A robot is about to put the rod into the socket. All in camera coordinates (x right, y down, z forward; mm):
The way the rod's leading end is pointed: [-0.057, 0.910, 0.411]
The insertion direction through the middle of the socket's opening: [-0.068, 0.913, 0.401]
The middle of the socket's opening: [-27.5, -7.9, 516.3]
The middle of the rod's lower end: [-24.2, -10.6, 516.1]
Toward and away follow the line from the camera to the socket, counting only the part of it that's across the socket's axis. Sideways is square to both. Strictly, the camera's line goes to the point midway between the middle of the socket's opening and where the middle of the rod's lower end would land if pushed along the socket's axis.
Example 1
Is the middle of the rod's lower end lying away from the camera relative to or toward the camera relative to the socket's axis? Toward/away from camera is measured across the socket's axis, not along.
Away
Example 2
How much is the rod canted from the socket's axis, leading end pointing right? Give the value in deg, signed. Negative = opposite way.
1
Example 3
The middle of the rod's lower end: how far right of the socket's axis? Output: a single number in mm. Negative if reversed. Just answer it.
3
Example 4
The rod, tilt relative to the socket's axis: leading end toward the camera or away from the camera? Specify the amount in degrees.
Away, 1 degree
